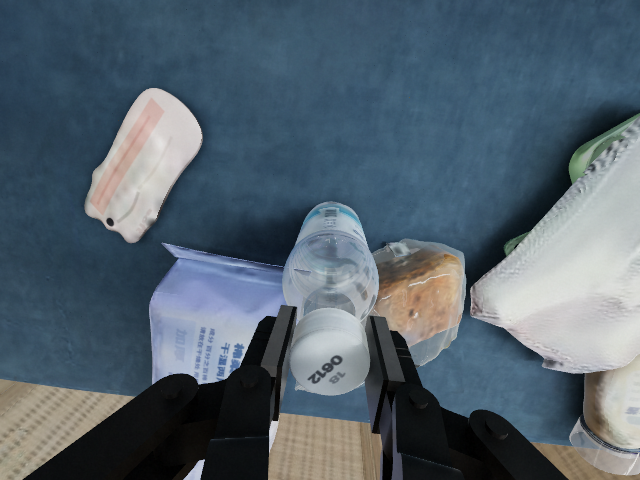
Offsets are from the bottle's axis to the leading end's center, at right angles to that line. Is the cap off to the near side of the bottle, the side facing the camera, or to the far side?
near
